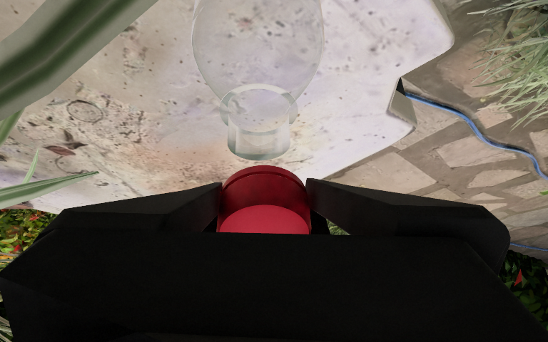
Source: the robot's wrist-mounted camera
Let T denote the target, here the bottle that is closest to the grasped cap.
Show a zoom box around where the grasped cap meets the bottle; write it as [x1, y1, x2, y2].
[150, 90, 330, 270]
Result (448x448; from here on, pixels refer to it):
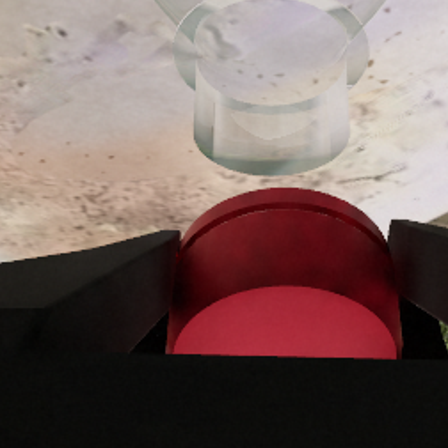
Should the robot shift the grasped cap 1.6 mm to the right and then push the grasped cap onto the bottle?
No. That move goes the wrong way. Tilt the grasped cap's rear end 20 degrees further from the camera, pivoting on its leading end. Shift the grasped cap 1.6 mm to the left. Then push it straight on.
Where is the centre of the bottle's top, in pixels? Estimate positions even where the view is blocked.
[272, 136]
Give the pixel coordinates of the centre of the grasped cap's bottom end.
[283, 270]
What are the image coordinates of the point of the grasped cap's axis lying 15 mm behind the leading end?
[284, 348]
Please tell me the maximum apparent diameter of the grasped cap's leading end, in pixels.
217 px
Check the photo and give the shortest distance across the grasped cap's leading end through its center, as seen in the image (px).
155 px
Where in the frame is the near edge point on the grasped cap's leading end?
[283, 186]
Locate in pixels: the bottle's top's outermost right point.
[350, 135]
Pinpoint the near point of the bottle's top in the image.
[271, 88]
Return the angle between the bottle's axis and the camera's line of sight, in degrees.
56 degrees
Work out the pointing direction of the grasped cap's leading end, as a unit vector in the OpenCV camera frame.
[-0.03, -0.64, 0.76]
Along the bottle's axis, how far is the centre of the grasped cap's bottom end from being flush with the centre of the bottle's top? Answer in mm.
23.8 mm
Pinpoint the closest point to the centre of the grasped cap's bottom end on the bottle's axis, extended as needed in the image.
[272, 270]
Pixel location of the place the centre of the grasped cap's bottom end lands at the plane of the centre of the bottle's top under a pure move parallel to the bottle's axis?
[282, 135]
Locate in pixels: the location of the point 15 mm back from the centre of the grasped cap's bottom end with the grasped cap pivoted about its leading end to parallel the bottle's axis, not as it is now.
[284, 368]
